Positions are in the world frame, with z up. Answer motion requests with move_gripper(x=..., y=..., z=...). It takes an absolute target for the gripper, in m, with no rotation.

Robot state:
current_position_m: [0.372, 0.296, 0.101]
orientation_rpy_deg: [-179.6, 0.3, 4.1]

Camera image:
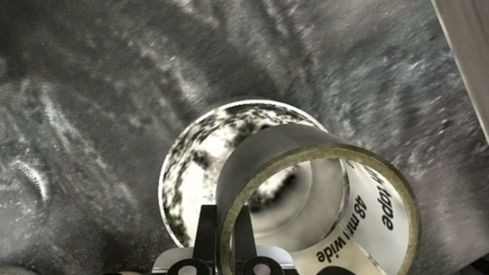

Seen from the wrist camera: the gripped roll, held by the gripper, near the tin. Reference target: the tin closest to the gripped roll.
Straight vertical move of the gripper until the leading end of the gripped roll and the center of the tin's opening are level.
move_gripper(x=0.372, y=0.296, z=0.094)

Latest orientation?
[-179.6, 0.3, 4.1]
